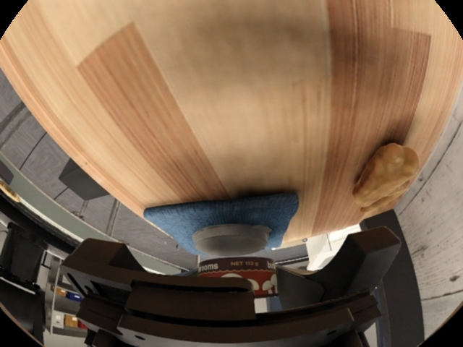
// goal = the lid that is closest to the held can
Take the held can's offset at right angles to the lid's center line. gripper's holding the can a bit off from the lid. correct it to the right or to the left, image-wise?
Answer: to the left

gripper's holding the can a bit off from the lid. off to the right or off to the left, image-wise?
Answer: to the right

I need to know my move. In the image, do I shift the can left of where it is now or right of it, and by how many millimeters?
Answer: Left of it, 4 mm
